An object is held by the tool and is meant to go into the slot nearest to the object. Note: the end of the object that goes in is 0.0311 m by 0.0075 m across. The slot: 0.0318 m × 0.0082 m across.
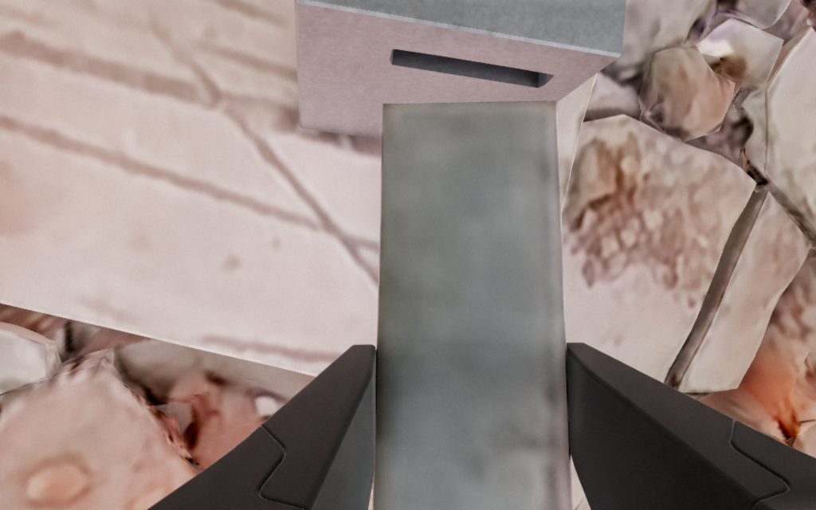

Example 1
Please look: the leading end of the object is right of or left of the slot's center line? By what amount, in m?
right, 0.0003 m
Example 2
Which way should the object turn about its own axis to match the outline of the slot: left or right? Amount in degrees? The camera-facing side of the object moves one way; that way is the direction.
right, 13.0 degrees
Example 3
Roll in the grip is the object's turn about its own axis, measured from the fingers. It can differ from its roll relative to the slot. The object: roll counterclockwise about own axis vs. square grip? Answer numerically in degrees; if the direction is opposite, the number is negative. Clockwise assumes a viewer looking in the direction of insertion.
4.9
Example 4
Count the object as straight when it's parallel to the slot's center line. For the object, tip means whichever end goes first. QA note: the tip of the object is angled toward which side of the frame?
Left
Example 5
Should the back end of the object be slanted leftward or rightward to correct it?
It should be slanted leftward.
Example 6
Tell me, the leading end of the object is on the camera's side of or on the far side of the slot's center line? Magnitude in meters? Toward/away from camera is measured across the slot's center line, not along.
camera's side, 0.0069 m
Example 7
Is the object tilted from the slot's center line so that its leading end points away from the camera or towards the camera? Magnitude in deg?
away, 0.6 degrees
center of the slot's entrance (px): [470, 69]
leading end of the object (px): [468, 105]
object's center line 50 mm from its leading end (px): [471, 385]
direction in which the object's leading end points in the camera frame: [0.00, -1.00, 0.08]
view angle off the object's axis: 71.6 degrees
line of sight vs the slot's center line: 69.0 degrees
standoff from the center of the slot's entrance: 0.0093 m
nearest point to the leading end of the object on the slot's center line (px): [466, 116]
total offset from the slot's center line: 0.0069 m
